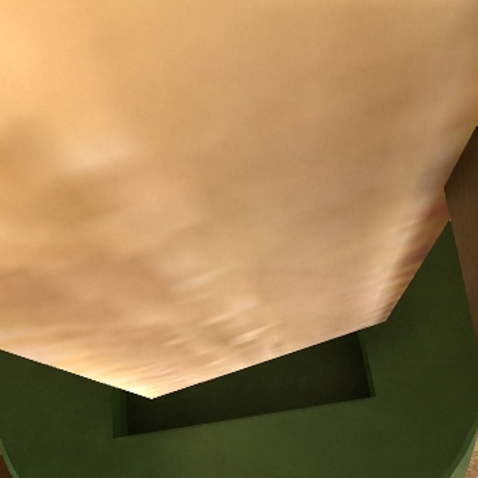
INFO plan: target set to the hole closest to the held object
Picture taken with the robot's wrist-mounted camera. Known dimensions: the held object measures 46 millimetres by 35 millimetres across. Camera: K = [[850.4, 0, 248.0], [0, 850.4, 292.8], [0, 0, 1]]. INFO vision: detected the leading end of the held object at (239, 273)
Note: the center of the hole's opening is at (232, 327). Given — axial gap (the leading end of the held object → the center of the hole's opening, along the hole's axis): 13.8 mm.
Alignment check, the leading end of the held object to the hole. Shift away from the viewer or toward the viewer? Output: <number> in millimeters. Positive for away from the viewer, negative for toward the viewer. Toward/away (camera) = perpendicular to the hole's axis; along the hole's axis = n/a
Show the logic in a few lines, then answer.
Leading end at (239, 273), hole at (232, 327)
Gap along the axis ≈ 13.8 mm
Pushed straight in, it lands at (249, 308)
Its miss has a component of 13.0 px away from the viewer
Scale that way ≈ 4.25 px/mm
Offset = 13.0 / 4.25 = 3.1 mm
Final answer: -3.1
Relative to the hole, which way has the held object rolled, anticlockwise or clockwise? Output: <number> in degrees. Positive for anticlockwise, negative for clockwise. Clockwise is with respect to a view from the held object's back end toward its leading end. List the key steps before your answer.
Across its leading end, its midline runs from (125, 311) to (354, 234)
Matched to the hole, that would run from (121, 292) to (359, 253)
So it's rolled about 9° anticlockwise
Final answer: 9
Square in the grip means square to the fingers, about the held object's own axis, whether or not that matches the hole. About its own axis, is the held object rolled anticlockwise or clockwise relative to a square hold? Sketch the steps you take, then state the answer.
Across its leading end, its midline runs from (125, 311) to (354, 234)
Square in the fingers, that would run from (121, 290) to (359, 255)
So it's rolled about 10° anticlockwise
Final answer: anticlockwise
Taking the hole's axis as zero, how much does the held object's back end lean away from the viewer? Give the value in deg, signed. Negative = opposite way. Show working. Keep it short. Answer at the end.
If it were straight, the held object would be seen about 33° from end-on
It's seen about 13° from end-on
Its back end leans 33 - 13 = 20° toward the viewer, so its leading end points away from the viewer
Final answer: -20
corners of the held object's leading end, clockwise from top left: (100, 227), (324, 152), (385, 320), (151, 398)
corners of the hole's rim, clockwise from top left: (107, 266), (340, 226), (376, 396), (112, 438)
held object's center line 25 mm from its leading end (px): (228, 241)
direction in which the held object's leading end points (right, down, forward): [0.07, 0.18, 0.98]
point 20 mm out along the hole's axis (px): (216, 274)
